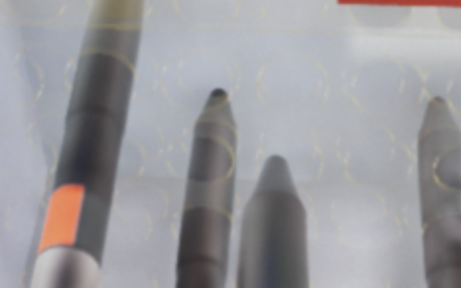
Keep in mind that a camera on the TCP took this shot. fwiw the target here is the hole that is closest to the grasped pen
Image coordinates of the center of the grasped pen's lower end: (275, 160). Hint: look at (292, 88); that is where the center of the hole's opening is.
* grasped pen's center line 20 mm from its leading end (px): (273, 246)
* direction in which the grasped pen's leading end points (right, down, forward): [0.02, -0.78, 0.62]
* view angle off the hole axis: 34°
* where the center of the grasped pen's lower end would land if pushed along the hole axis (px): (278, 76)
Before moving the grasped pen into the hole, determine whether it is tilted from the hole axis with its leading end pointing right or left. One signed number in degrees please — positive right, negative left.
0
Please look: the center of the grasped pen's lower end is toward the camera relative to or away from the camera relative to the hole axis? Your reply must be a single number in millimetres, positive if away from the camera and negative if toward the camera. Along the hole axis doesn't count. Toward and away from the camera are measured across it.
-2.3
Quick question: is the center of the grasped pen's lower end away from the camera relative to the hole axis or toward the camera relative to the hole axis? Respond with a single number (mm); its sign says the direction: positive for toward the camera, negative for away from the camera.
2.3
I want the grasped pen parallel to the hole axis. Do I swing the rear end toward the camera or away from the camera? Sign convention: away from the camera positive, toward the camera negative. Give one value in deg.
-1
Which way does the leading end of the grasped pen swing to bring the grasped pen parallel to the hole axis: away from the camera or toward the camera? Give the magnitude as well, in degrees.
away, 1°
